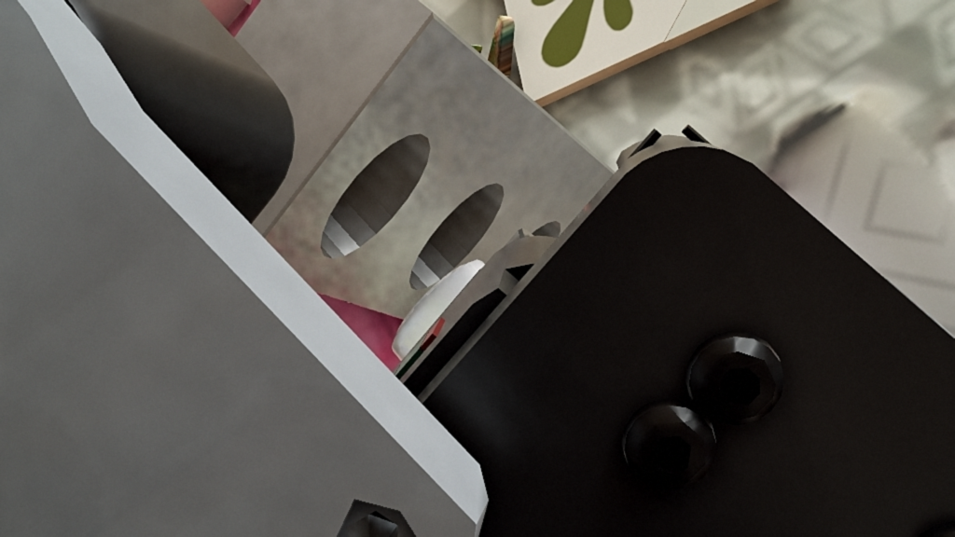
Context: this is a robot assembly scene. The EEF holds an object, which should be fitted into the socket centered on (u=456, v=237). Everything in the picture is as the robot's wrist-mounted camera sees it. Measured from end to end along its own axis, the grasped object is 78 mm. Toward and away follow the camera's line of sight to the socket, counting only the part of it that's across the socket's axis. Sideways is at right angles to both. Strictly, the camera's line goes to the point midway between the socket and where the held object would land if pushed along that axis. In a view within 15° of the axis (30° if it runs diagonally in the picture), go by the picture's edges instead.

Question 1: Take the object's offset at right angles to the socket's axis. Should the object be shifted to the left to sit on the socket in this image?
No
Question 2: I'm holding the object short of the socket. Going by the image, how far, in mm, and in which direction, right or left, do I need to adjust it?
12.0 mm, right
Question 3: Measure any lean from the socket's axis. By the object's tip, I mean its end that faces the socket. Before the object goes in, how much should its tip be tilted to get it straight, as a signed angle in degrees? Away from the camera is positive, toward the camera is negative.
+10°
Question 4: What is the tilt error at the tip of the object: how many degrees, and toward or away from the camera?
10° toward the camera
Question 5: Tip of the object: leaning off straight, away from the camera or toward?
Toward
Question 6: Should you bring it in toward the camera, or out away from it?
In toward the camera
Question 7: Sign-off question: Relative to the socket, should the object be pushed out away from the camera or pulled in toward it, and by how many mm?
In toward the camera, 5.5 mm
